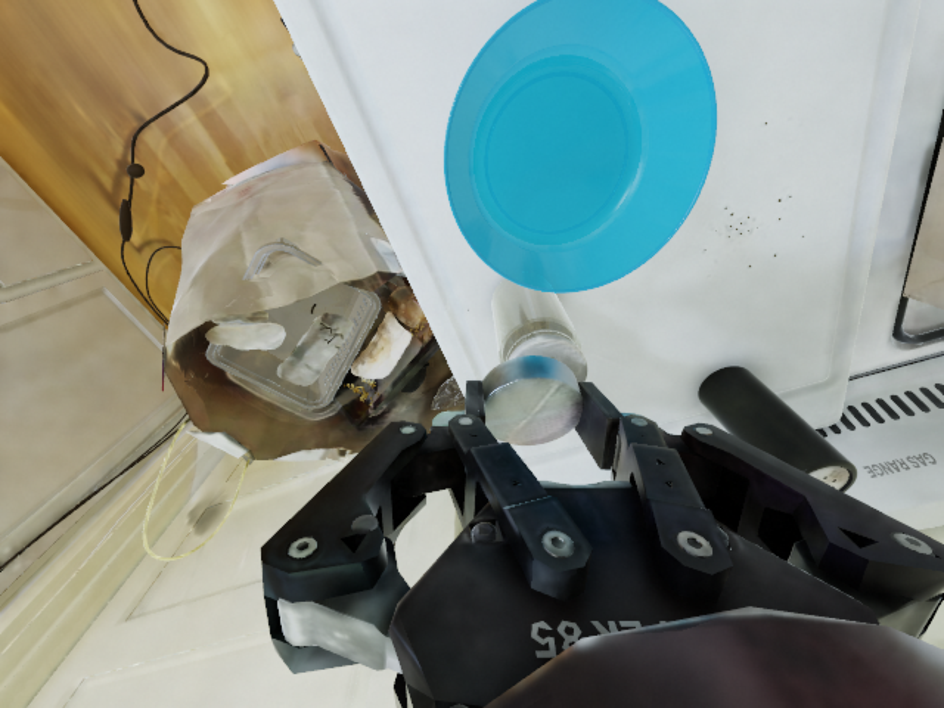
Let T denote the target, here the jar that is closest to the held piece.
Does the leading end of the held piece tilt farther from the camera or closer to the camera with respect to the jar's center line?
closer
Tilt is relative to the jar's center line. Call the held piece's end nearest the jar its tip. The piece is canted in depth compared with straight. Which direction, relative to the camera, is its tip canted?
Toward the camera
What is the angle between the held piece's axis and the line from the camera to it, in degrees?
47°
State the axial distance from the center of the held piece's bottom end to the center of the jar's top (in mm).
8 mm
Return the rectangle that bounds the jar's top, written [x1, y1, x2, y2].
[506, 340, 588, 408]
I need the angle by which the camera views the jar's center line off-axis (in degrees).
36°
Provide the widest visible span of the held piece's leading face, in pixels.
98 px
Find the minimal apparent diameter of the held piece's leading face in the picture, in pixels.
67 px
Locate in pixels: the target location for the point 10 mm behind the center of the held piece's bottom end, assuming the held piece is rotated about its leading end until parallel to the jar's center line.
(530, 405)
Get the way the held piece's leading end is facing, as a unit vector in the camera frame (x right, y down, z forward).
[-0.01, -0.65, 0.76]
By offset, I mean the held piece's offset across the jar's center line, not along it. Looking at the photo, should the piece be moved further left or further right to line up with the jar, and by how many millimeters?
Further right, 11 mm
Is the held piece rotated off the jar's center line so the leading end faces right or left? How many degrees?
right, 2°
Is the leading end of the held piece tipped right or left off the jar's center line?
right
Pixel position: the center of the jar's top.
(547, 376)
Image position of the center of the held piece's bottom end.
(527, 391)
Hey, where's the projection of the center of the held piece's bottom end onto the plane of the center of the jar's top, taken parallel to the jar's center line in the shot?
(525, 381)
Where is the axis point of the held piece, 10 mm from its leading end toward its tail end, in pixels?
(530, 408)
